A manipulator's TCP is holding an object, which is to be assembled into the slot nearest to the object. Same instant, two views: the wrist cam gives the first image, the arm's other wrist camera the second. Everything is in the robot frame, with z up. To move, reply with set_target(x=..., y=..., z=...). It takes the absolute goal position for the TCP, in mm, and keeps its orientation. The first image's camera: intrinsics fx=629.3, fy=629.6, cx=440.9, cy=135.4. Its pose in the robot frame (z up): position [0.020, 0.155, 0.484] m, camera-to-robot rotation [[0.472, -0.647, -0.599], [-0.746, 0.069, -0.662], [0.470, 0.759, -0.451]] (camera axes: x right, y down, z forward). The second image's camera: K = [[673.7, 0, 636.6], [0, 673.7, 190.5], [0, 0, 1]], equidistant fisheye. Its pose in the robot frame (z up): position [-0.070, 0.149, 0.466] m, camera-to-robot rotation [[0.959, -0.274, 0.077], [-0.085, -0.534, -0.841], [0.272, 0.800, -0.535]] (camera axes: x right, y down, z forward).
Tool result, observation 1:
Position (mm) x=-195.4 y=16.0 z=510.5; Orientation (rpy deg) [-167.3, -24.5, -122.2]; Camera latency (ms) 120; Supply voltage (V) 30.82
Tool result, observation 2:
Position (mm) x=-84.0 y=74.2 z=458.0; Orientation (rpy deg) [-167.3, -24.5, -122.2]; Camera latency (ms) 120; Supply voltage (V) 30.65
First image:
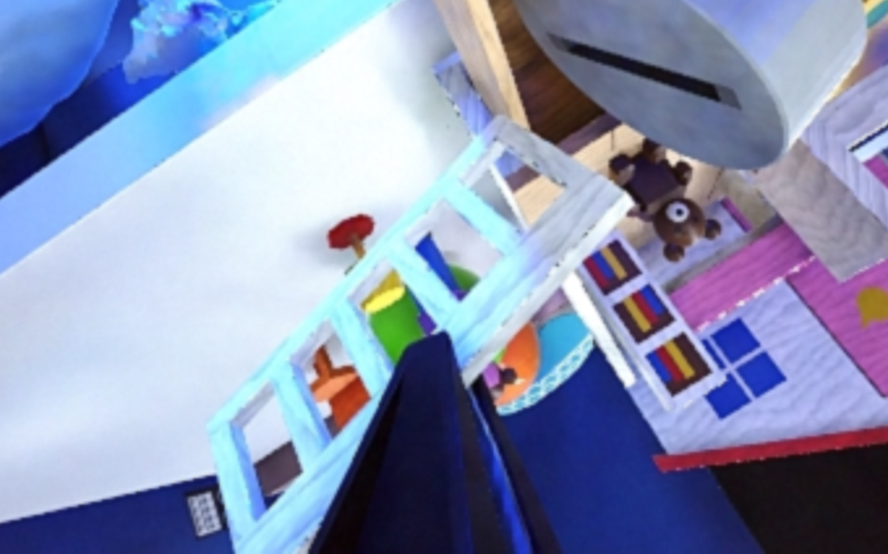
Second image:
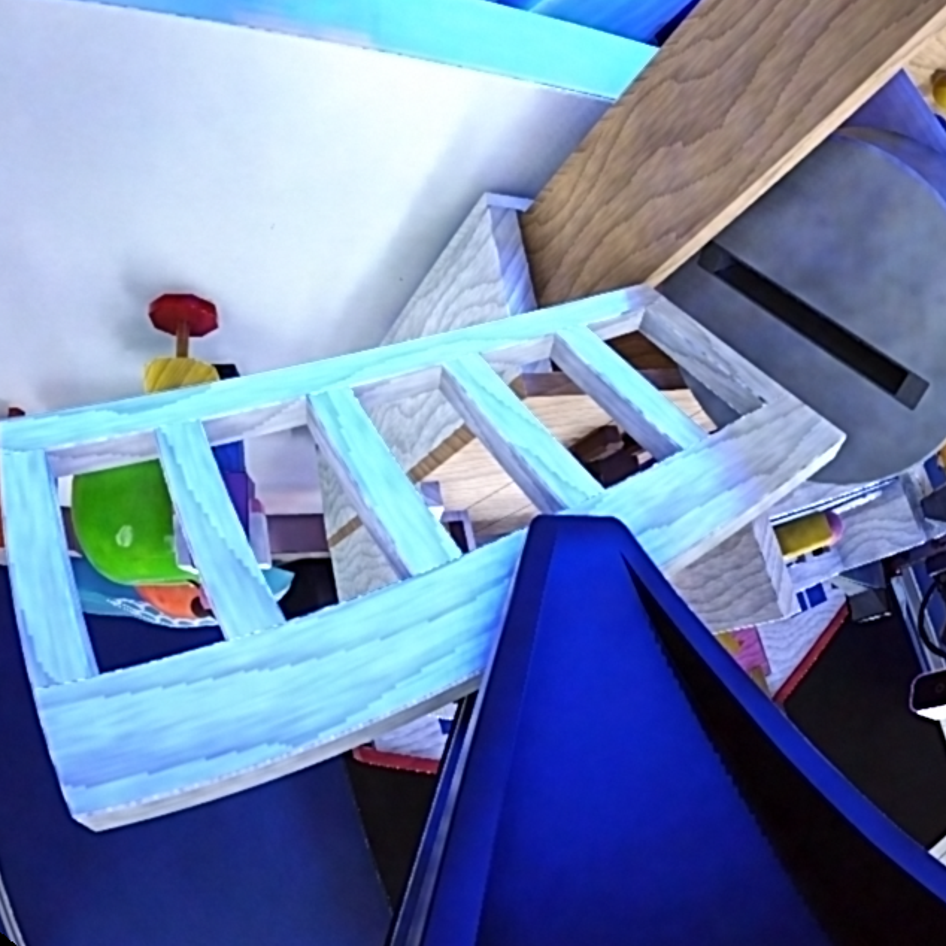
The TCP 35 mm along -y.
set_target(x=-84.0, y=39.2, z=458.0)

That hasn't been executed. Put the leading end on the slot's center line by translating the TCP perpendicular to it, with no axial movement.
set_target(x=-84.0, y=74.4, z=457.8)
